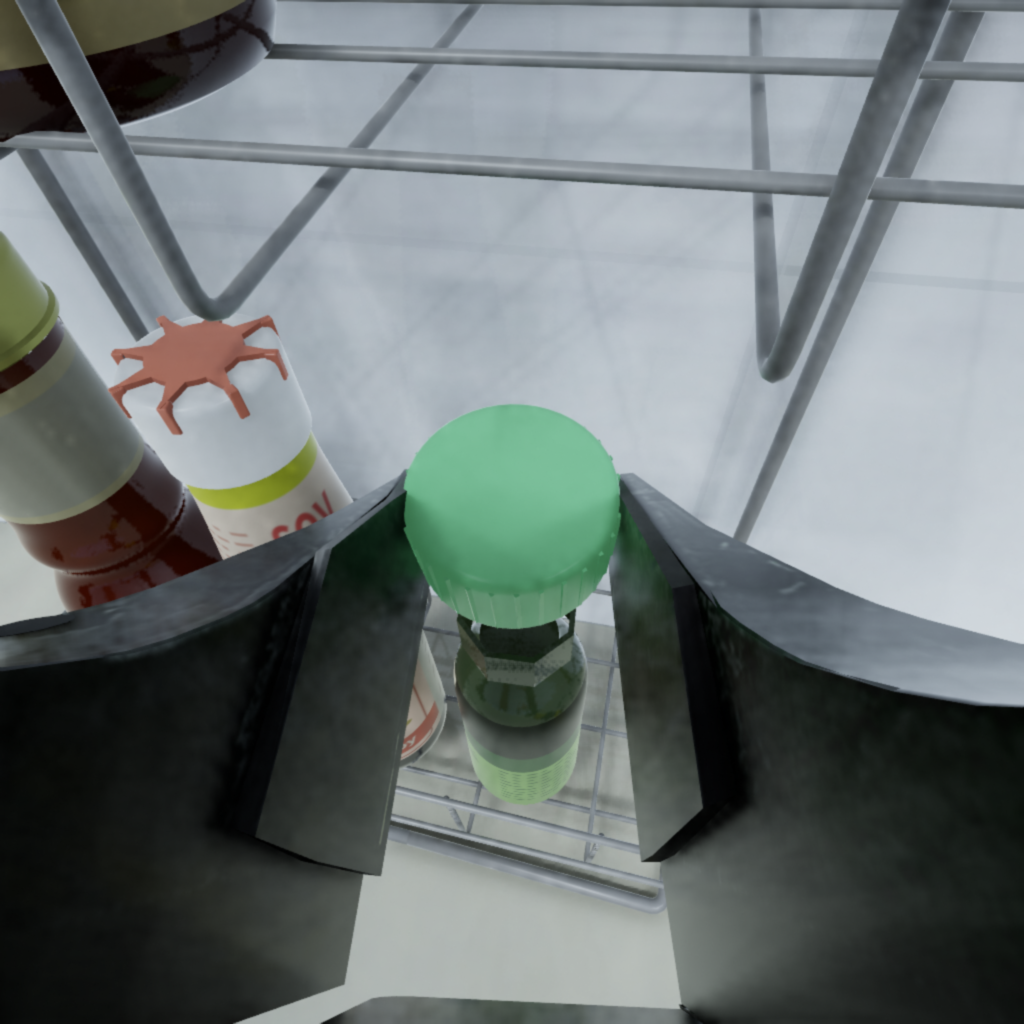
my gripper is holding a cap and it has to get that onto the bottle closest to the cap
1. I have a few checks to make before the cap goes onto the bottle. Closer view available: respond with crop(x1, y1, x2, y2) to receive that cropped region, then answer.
crop(270, 370, 710, 810)
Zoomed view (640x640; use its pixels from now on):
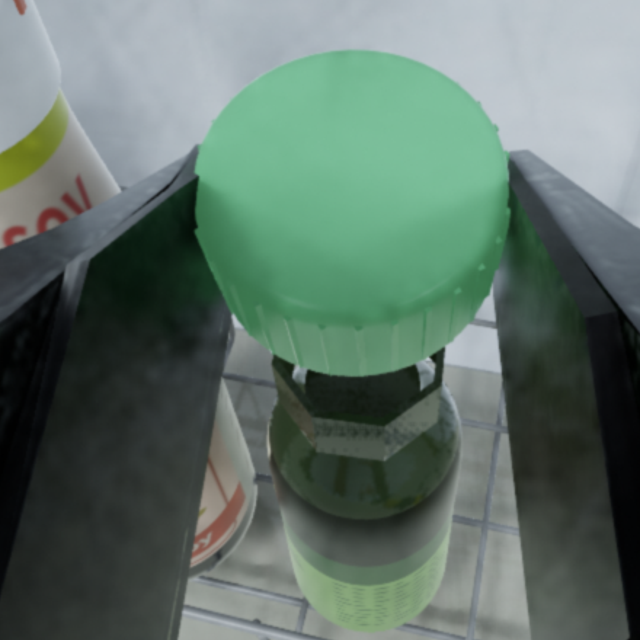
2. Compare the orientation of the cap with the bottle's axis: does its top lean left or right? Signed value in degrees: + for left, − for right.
0.7
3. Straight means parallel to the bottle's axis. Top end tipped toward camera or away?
toward
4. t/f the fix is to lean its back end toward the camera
false
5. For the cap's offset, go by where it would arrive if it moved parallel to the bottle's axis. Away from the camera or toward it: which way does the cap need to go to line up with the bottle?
away
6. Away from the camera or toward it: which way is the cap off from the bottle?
toward
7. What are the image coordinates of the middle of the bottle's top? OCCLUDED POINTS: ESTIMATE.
[362, 343]
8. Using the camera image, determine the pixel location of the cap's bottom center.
[355, 241]
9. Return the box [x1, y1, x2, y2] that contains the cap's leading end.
[214, 123, 499, 378]
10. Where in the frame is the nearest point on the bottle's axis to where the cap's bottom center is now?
[353, 192]
